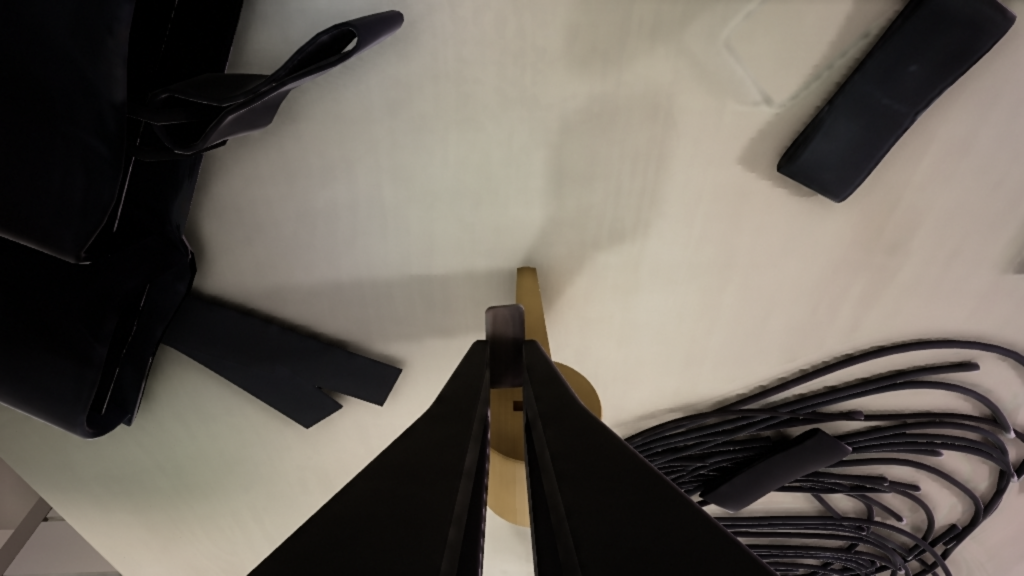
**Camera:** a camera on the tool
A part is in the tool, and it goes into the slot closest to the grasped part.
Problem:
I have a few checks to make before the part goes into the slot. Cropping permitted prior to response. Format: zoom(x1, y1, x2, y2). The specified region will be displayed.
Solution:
zoom(440, 300, 630, 490)
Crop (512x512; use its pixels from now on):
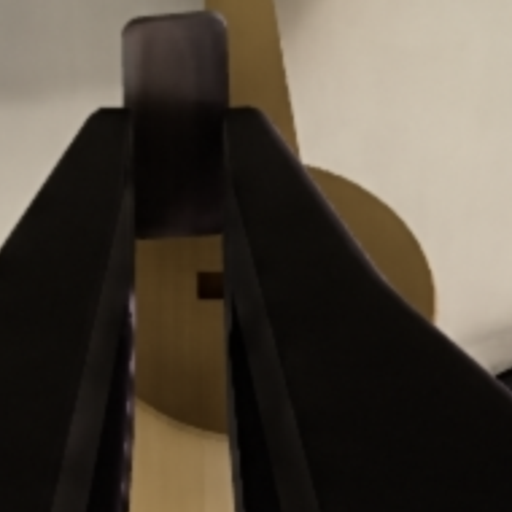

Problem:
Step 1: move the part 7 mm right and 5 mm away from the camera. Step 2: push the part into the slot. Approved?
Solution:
Not yet. Swing the part's back end 16.5 degrees toward the camera, pivoting on its leading end. Roll it 2.4 degrees clockwise, as seen from its back end. Then make that move, and guide it straight in.

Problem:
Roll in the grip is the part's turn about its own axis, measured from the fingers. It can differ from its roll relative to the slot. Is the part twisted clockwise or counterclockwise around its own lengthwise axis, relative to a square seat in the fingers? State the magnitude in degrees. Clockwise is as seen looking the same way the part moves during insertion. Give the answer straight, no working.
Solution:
Counterclockwise, 1.9 degrees
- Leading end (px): (178,233)
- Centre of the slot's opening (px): (257,284)
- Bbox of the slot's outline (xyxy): [197, 268, 318, 300]
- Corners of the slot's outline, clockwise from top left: (197,271), (315,268), (318,297), (197,300)
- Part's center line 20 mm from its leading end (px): (171,17)
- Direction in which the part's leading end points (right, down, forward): [0.03, 0.93, 0.36]
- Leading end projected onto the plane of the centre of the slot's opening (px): (181,330)
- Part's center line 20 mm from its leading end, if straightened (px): (172,56)
